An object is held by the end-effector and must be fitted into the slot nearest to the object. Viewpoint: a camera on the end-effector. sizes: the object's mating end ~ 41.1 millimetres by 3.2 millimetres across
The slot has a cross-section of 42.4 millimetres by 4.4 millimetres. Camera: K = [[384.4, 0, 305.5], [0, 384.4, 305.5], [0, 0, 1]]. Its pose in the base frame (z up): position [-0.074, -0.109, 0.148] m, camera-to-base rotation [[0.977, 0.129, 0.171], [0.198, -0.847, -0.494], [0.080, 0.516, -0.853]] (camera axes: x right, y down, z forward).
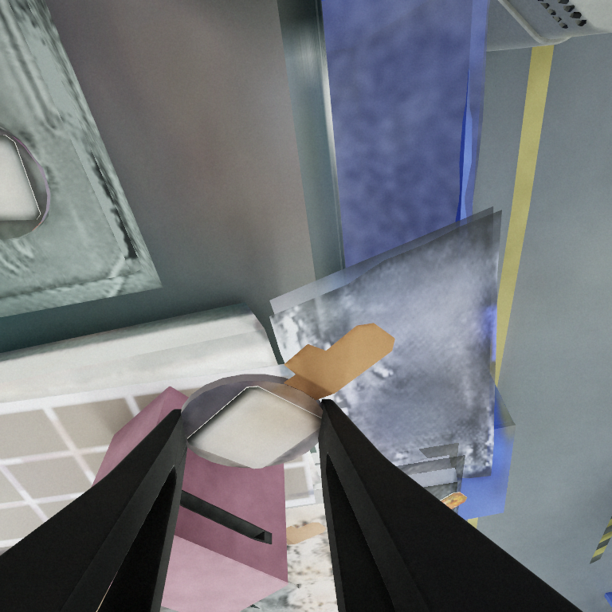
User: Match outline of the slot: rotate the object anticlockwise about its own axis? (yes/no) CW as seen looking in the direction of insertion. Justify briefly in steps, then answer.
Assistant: Across its leading end, its midline runs from (193, 452) to (233, 465)
Matched to the slot, that would run from (193, 450) to (233, 467)
So it's rolled about 5° anticlockwise
Answer: no
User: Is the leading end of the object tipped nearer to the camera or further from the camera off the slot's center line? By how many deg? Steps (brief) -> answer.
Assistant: If it were straight, the object would be seen about 49° from end-on
It's seen about 39° from end-on
Its tail end leans 49 - 39 = 10° nearer to the camera, so its leading end points further from the camera
Answer: 10 degrees further
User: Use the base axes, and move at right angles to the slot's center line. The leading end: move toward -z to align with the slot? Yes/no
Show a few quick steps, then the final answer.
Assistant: Move toward the bottom of the picture ≈ 15.0 mm, along [0.61, -0.44, 0.66]
Move further from the camera ≈ 8.0 mm, along [0.54, -0.38, -0.75]
z: 15.0 × 0.66 + 8.0 × -0.75 = 3.9 mm
Answer: no
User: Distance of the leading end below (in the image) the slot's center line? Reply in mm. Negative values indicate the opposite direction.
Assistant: -15.0
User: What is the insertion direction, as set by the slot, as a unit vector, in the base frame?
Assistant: [-0.58, -0.81, 0.00]
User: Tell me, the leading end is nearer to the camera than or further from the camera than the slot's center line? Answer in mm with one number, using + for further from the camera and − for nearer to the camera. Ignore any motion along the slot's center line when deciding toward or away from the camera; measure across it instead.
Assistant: -8.0
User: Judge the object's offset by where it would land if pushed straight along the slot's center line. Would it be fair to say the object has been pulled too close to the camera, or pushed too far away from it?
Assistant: pulled
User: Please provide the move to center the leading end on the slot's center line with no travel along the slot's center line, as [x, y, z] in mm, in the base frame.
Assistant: [13.5, -9.6, 4.0]
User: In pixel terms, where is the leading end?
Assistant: (214, 459)
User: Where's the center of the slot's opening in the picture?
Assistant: (218, 515)
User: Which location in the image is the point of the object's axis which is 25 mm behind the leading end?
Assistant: (262, 420)
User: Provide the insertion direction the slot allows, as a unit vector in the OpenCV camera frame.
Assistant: [-0.73, 0.61, 0.30]
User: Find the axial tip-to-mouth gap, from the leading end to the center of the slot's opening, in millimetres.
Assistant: 16.8
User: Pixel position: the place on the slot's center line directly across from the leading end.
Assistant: (253, 491)
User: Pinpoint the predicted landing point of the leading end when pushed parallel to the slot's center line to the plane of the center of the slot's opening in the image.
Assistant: (180, 484)
